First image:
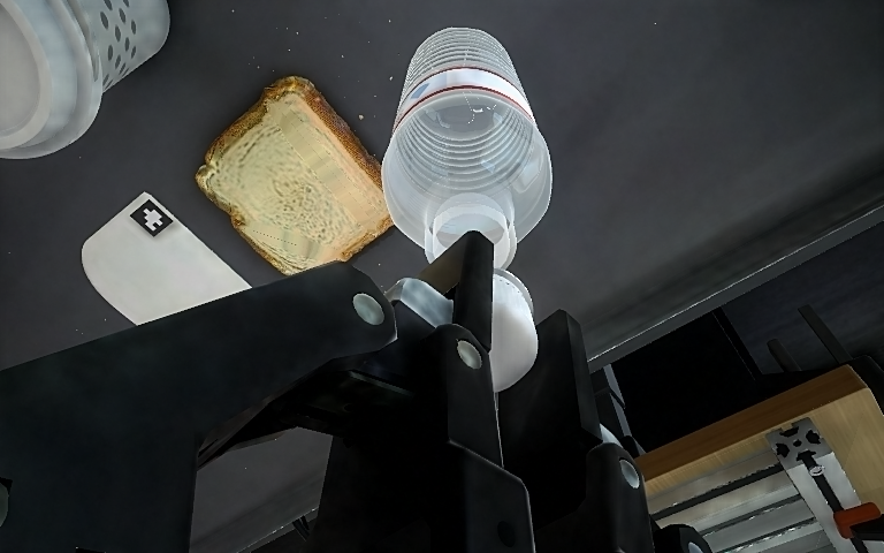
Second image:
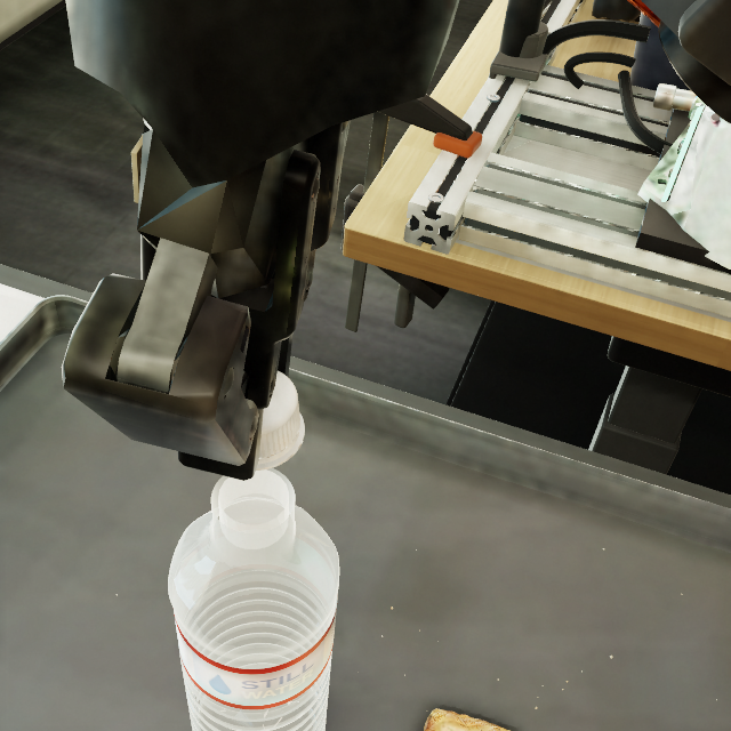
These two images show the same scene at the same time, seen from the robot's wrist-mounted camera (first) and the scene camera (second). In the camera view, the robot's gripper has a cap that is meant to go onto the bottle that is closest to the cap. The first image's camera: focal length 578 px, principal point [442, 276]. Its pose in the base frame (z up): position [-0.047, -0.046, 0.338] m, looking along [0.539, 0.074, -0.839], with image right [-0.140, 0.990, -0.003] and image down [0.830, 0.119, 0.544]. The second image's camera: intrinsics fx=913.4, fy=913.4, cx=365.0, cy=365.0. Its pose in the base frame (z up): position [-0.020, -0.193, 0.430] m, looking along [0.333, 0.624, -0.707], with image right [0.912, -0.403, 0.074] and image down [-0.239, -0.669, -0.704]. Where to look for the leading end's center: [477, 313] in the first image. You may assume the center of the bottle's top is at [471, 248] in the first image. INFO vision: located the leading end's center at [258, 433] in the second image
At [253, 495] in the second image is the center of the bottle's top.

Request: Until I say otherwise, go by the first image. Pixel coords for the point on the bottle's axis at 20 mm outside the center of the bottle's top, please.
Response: [474, 287]
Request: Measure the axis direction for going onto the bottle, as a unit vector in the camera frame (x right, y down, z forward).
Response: [0.00, -0.54, 0.84]
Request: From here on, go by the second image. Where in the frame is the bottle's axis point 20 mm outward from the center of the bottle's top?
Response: [253, 455]
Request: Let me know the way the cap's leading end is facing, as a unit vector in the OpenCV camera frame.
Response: [0.02, 0.67, 0.74]
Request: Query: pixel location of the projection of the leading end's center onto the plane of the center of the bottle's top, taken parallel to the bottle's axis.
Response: [259, 491]
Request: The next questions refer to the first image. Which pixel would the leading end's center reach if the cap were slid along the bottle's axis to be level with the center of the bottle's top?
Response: [472, 254]
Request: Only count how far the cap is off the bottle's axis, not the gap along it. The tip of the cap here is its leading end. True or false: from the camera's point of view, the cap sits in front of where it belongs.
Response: False
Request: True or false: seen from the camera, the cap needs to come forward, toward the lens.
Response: True
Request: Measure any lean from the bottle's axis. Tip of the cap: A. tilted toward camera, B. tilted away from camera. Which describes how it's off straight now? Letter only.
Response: B
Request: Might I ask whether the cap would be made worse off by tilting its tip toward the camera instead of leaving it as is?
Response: No
